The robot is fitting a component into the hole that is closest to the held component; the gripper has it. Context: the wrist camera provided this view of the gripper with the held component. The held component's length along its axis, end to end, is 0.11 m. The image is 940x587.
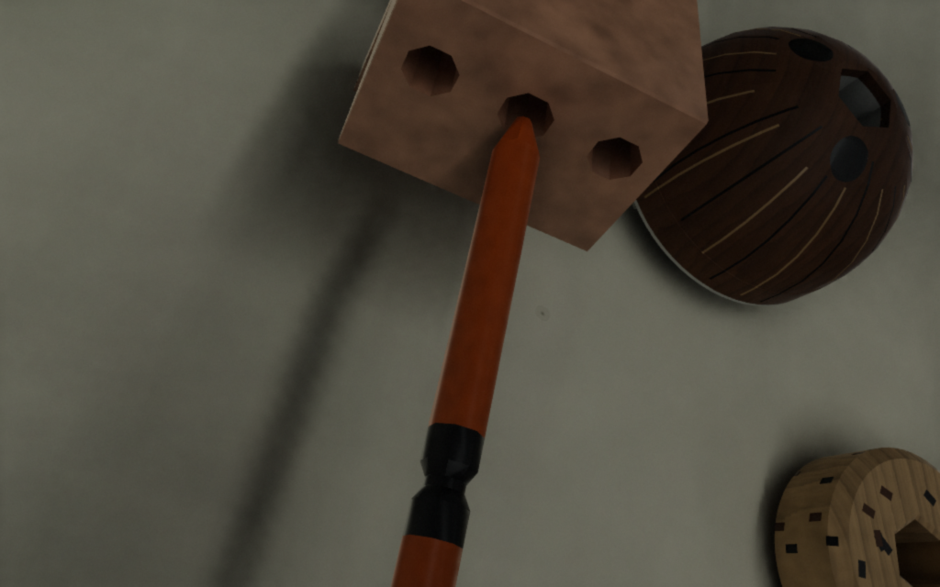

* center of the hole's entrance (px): (525, 116)
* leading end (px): (523, 122)
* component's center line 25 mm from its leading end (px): (492, 265)
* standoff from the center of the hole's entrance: 0.4 mm
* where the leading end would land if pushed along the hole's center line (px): (523, 120)
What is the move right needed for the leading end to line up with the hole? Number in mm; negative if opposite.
0.3
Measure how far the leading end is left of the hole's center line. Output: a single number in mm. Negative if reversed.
0.3
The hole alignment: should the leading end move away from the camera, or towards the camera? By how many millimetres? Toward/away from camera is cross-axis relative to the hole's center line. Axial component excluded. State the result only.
towards, 0.7 mm
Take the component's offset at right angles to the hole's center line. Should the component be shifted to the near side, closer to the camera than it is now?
Yes
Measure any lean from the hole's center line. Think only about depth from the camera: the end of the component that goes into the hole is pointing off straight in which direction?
Toward the camera
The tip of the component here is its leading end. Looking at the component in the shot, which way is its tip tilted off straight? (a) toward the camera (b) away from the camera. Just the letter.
a
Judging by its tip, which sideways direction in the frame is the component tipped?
Right
